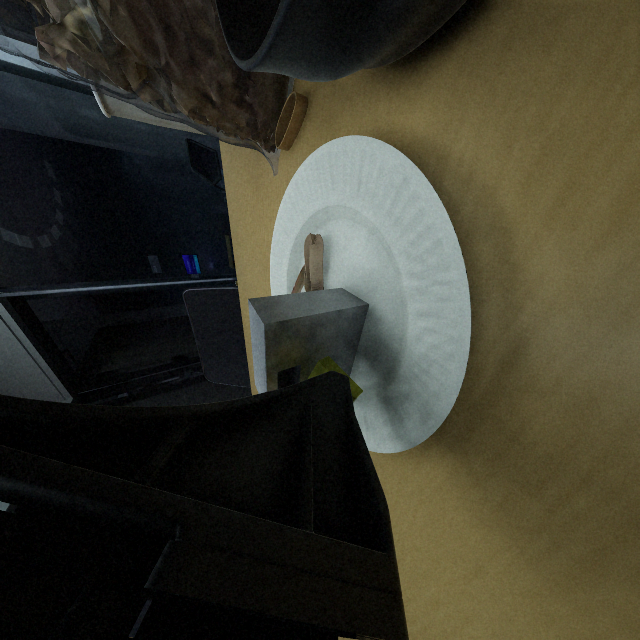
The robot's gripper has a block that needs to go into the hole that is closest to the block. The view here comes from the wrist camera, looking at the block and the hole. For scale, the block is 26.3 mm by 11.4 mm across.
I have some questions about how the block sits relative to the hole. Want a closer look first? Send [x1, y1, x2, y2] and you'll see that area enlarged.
[240, 300, 390, 450]
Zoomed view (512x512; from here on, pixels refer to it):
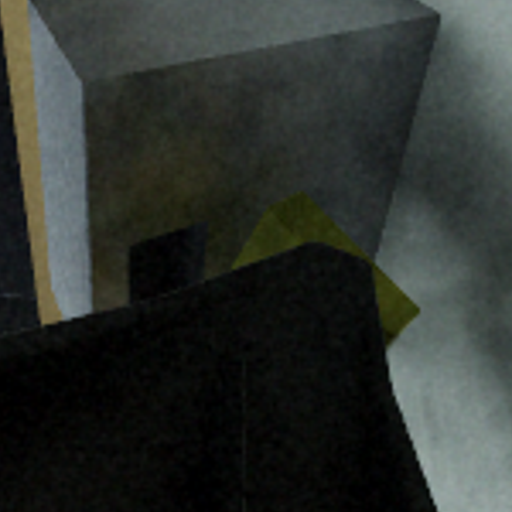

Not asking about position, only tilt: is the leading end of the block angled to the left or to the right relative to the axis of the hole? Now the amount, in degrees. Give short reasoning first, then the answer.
Leading end at [258, 239]
10 mm back along its center line: [291, 276]
If it were straight, that would be at [284, 274]
The difference has a component of 5.7 px to the right
At about 5.14 px/mm, that's 5.7 / 5.14 = 1.1 mm
Its back end leans asin(1.1 / 10) = 6° that way, so its leading end points to the left
So: Left, 6 degrees

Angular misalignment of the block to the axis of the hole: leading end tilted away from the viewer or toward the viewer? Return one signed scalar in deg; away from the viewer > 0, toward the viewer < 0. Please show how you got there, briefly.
If it were straight, the block would be seen about 55° from end-on
It's seen about 74° from end-on
Its back end leans 74 - 55 = 19° away from the viewer, so its leading end points toward the viewer
So: -19

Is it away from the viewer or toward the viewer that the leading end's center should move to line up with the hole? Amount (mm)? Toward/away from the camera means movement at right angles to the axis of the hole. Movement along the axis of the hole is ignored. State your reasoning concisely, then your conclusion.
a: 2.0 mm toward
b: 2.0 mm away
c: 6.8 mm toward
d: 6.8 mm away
Leading end at [258, 239], hole at [167, 288]
Gap along the axis ≈ 4.9 mm
Pushed straight in, it lands at [247, 224]
Its miss has a component of 5.9 px toward the viewer
Scale that way ≈ 2.89 px/mm
Offset = 5.9 / 2.89 = 2.0 mm
So: b

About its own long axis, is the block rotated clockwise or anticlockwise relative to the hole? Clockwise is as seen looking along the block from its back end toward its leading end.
Clockwise

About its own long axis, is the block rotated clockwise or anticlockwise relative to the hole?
Clockwise
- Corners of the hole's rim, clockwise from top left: [128, 246], [208, 219], [199, 324], [127, 354]
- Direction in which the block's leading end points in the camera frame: [-0.66, -0.61, 0.43]
